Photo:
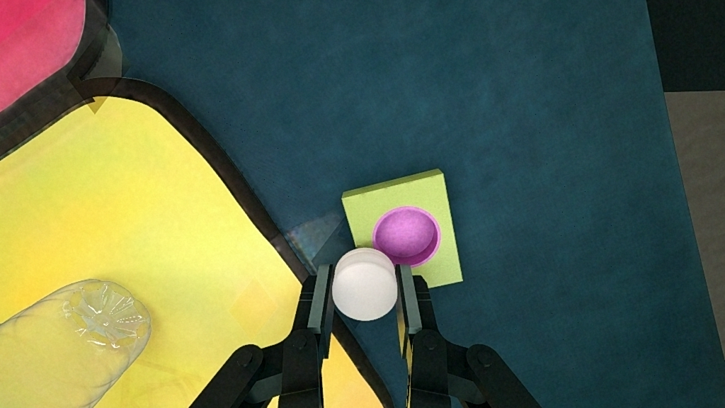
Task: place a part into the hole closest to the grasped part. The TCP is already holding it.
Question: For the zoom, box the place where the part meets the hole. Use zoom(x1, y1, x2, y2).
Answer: zoom(260, 150, 470, 360)
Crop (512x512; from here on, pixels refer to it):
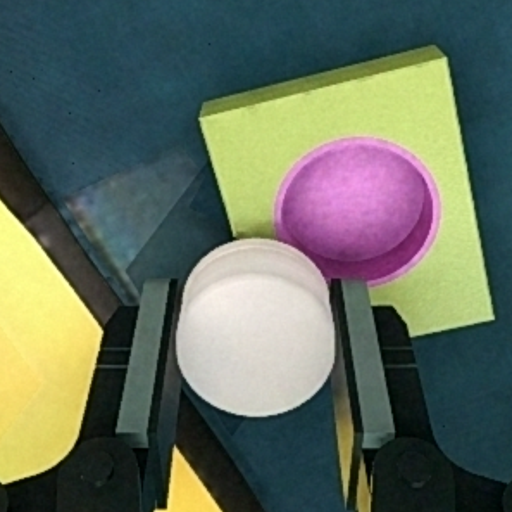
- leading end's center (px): [256, 306]
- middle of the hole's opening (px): [356, 215]
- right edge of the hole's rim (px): [433, 207]
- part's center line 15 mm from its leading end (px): [255, 344]
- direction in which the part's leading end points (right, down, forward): [0.01, -0.28, 0.96]
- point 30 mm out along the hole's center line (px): [375, 284]
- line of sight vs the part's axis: 29 degrees
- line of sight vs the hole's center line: 26 degrees
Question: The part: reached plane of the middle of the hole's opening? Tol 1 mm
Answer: no
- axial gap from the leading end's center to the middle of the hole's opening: 14.0 mm
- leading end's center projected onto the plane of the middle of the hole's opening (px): [256, 273]
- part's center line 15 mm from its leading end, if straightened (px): [255, 347]
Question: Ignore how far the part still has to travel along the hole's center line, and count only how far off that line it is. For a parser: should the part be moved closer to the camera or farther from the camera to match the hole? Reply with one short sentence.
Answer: It should be moved closer to the camera.
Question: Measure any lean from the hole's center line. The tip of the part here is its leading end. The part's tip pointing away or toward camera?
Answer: away
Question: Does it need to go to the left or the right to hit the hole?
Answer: right
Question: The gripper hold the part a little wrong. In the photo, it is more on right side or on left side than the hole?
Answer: Left side
